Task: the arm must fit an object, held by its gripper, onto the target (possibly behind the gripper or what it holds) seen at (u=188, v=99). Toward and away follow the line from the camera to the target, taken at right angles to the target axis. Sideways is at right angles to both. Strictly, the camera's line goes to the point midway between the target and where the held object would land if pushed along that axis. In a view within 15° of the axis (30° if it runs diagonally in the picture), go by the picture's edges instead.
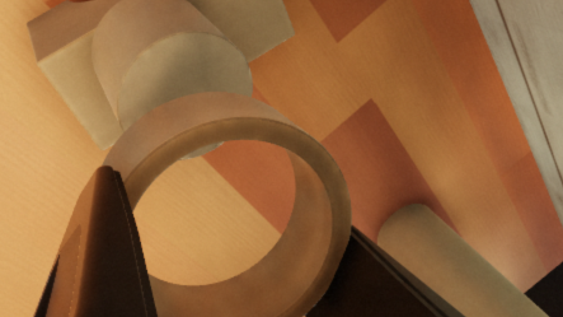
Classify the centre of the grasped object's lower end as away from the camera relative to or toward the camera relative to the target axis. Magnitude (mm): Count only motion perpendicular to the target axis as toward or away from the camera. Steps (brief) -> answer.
Leading end at (208, 202), target at (188, 99)
Gap along the axis ≈ 22.3 mm
Pushed straight on, it lands at (171, 140)
Its miss has a component of 25.1 px away from the camera
Scale that way ≈ 4.12 px/mm
Offset = 25.1 / 4.12 = 6.1 mm
Answer: 6.1 mm away
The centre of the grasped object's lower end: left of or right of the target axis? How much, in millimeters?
7.2 mm left
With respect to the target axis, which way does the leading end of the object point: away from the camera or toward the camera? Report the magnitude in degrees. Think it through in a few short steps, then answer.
Leading end at (208, 202)
10 mm back along its center line: (224, 228)
If it were straight, that would be at (228, 237)
The difference has a component of 9.4 px toward the camera
At about 4.46 px/mm, that's 9.4 / 4.46 = 2.1 mm
Its back end leans asin(2.1 / 10) = 12° that way, so its leading end points away from the camera
Answer: 12° away
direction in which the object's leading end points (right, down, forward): [-0.29, -0.30, 0.91]
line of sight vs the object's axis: 29°
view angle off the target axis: 32°
